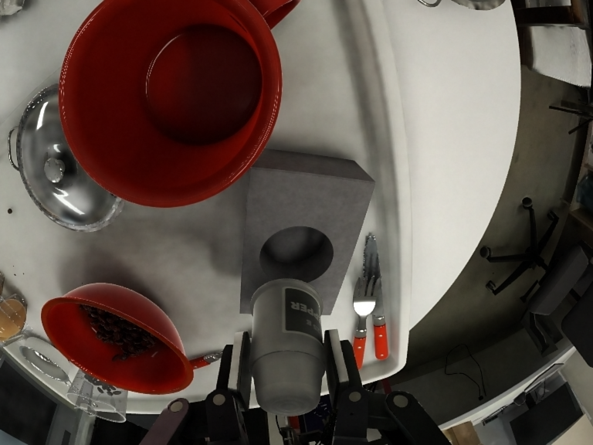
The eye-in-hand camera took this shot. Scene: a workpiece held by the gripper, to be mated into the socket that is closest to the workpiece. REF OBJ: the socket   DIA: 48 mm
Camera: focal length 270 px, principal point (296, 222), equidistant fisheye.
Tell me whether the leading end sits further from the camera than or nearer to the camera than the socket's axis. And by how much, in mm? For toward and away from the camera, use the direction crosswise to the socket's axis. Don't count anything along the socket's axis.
further, 22 mm
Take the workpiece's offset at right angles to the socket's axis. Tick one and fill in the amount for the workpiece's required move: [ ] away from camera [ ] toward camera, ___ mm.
Toward camera, 22 mm
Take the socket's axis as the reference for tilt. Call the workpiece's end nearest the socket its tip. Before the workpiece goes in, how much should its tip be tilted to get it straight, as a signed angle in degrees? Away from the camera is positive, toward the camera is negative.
-7.5°
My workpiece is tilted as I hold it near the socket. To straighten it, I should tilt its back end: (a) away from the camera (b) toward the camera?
a
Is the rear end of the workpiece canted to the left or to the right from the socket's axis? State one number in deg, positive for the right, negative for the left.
-4.2
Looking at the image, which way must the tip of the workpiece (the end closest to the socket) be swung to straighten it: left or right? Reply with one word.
left
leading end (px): (286, 306)
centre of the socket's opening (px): (296, 258)
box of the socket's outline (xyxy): [259, 226, 333, 285]
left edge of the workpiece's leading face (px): (251, 310)
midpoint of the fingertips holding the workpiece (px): (286, 340)
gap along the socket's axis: 20 mm
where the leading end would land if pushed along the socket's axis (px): (283, 285)
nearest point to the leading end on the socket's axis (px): (301, 279)
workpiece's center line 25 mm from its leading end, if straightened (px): (290, 338)
